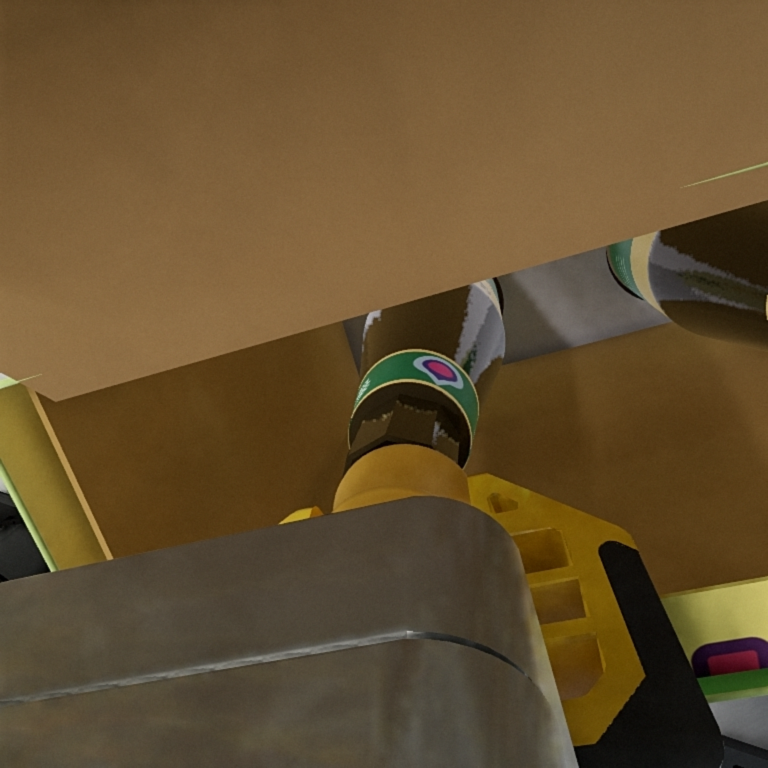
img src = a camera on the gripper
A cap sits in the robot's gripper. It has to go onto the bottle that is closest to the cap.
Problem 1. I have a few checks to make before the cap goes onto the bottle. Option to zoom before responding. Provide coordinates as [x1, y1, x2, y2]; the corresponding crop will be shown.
[290, 380, 510, 600]
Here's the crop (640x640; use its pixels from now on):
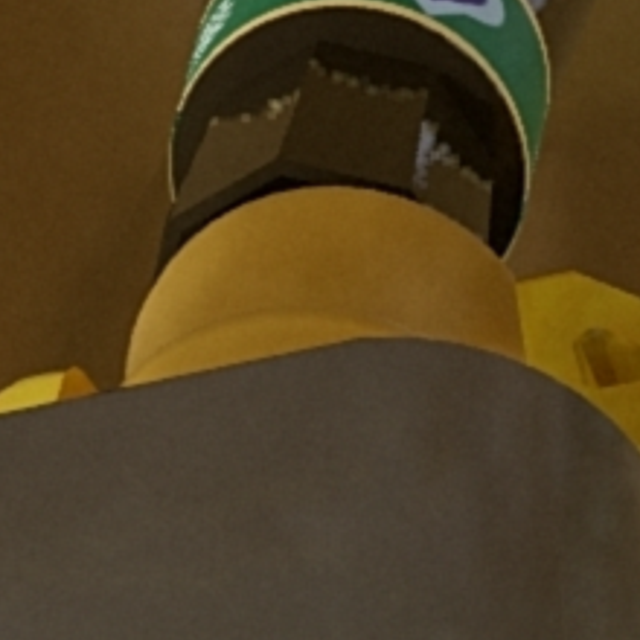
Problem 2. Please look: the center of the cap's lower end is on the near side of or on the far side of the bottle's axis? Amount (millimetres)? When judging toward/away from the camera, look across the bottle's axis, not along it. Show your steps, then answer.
Leading end at (340,380), bottle at (309,321)
Gap along the axis ≈ 2.3 mm
Pushed straight on, it lands at (343,367)
Its miss has a component of 35.8 px to the far side
Scale that way ≈ 11.07 px/mm
Offset = 35.8 / 11.07 = 3.2 mm
So: Far side, 3.2 mm
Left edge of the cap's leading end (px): (136,330)
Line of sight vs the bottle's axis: 27°
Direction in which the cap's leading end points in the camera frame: [0.12, -0.29, 0.95]
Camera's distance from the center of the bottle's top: 16.1 cm
